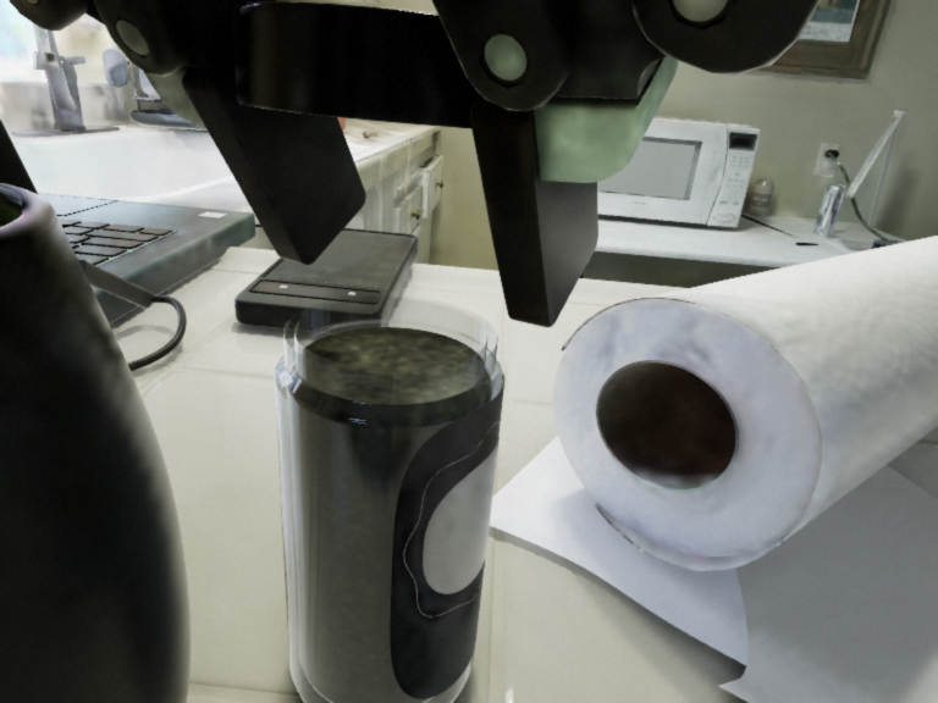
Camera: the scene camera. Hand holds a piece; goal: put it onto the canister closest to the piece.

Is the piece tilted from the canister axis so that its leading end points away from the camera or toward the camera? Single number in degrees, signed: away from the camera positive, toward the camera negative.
-1
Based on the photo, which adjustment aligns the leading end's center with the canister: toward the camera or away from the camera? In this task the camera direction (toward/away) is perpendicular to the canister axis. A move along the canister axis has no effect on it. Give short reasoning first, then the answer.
Leading end at [396, 116], canister at [392, 355]
Gap along the axis ≈ 43.1 mm
Pushed straight on, it lands at [389, 374]
Its miss has a component of 19.1 px toward the camera
Scale that way ≈ 2.27 px/mm
Offset = 19.1 / 2.27 = 8.4 mm
Answer: away
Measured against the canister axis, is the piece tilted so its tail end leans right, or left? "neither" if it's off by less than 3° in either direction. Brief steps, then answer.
Leading end at [396, 116]
10 mm back along its center line: [399, 42]
If it were straight, that would be at [398, 42]
The difference has a component of 0.9 px right
At about 7.02 px/mm, that's 0.9 / 7.02 = 0.1 mm
Its tail end leans asin(0.1 / 10) = 1° that way, so its leading end points left
Answer: neither
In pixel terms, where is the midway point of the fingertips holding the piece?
[435, 260]
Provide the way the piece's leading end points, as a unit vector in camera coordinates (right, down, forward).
[-0.09, 0.92, 0.38]
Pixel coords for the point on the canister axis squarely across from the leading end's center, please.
[399, 113]
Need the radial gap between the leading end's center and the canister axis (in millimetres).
8.4 mm
